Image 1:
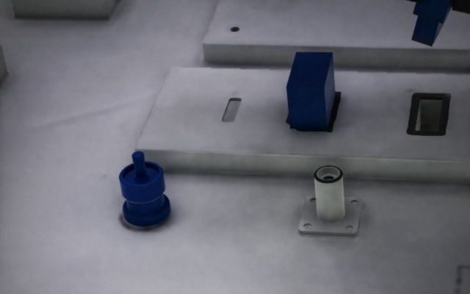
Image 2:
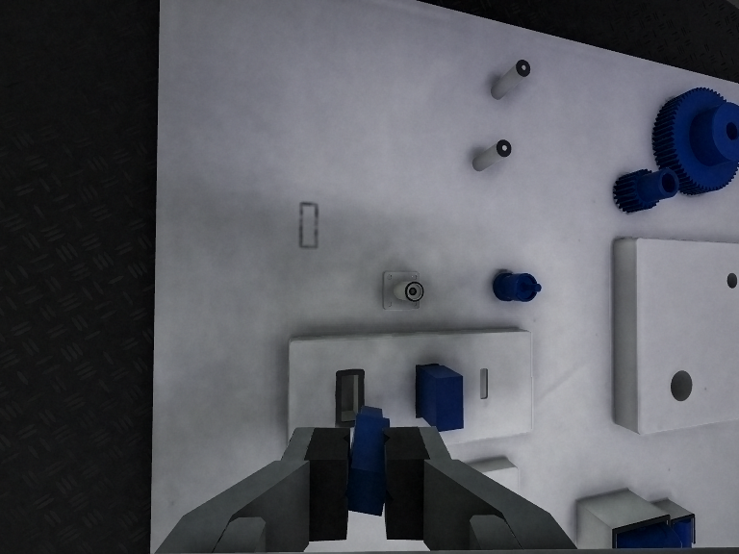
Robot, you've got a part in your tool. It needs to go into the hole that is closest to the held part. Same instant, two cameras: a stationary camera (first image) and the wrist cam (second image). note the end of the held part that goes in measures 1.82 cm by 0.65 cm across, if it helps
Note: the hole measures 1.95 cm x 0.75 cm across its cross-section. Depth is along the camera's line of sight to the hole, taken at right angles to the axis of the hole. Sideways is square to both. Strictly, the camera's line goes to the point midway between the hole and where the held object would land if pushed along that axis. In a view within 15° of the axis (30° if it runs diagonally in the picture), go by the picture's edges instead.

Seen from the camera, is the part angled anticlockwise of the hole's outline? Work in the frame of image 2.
No
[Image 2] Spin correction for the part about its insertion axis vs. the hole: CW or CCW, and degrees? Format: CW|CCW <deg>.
CCW 10
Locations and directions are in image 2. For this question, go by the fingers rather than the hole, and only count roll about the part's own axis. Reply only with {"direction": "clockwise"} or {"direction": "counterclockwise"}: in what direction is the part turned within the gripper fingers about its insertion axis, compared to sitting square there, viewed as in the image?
{"direction": "clockwise"}
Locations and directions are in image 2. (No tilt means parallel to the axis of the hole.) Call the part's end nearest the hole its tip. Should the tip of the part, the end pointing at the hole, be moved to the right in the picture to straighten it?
No
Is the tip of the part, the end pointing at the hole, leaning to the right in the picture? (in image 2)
Yes
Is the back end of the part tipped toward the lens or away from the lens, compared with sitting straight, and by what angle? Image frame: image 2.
Toward the lens, 7°
